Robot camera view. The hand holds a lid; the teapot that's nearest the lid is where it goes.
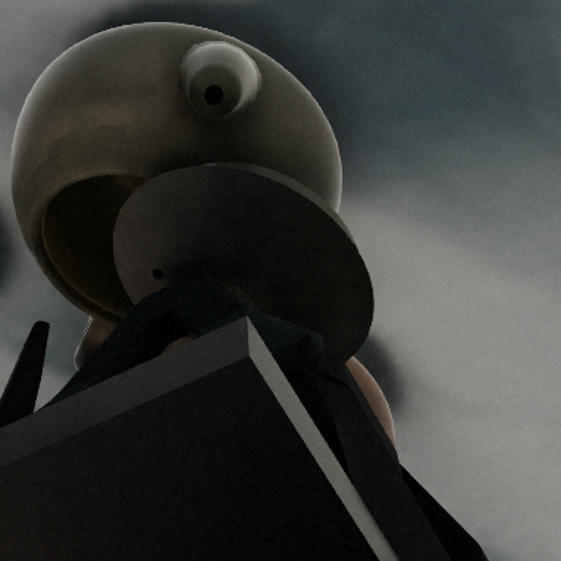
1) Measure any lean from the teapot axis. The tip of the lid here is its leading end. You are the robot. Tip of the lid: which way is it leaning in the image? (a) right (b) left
a
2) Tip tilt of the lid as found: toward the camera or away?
As found, the tip is tilted 2° away from the camera.
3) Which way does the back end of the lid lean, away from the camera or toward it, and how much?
Toward the camera, 2 degrees.
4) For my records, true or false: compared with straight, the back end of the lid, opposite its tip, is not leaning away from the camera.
True
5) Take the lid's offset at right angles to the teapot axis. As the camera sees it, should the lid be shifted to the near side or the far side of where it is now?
the far side
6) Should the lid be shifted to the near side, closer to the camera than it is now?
No
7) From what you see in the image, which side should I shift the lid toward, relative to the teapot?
The left
